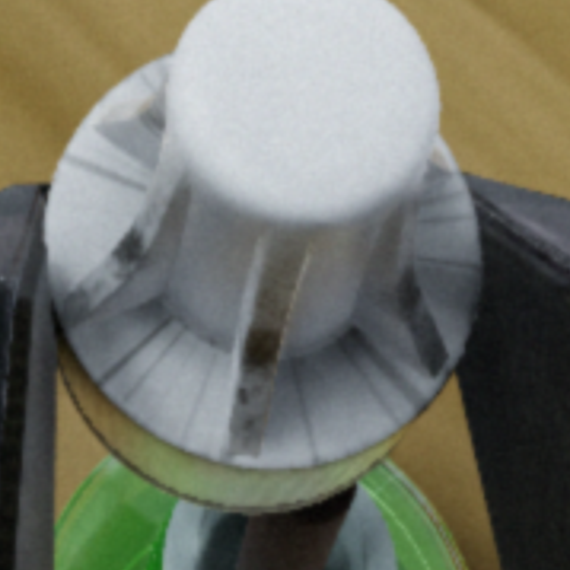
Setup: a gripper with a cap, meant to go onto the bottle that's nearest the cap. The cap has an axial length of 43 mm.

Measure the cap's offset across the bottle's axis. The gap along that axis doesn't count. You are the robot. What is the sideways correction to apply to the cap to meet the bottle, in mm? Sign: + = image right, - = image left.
+8 mm
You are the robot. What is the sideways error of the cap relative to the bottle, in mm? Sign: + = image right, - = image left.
-8 mm
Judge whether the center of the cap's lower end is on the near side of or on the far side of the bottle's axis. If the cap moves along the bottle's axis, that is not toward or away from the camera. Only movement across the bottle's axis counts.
far side
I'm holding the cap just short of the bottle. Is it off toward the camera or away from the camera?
It's off away from the camera.
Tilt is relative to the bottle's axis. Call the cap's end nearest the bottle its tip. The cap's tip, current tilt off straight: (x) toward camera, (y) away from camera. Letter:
y
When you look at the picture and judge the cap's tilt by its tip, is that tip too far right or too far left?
The tip is too far left.
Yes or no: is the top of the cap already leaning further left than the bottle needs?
no
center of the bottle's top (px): [310, 472]
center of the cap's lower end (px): [242, 303]
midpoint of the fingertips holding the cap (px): [239, 206]
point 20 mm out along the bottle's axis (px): [345, 370]
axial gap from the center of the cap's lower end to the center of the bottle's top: 7 mm
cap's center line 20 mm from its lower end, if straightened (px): [265, 173]
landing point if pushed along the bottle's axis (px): [236, 339]
